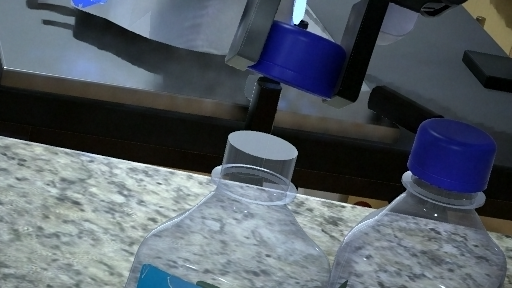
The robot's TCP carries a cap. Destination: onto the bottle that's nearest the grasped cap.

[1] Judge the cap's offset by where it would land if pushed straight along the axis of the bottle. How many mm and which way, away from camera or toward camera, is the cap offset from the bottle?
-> 8.7 mm toward the camera.

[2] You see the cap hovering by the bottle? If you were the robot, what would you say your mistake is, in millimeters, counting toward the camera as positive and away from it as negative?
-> +8.7 mm

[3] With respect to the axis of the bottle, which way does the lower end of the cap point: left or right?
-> left

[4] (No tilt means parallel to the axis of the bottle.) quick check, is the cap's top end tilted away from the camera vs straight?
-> yes

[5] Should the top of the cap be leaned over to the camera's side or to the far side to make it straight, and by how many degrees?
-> To the camera's side, 19 degrees.
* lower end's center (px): (287, 84)
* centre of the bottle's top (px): (262, 144)
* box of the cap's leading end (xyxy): [244, 67, 329, 100]
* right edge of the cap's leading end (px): (330, 100)
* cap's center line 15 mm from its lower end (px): (303, 42)
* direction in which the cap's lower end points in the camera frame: [-0.36, 0.93, 0.01]
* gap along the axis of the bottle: 26.4 mm
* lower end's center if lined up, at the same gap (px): (280, 74)
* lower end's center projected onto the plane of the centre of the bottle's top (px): (269, 155)
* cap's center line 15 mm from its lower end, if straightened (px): (298, 42)
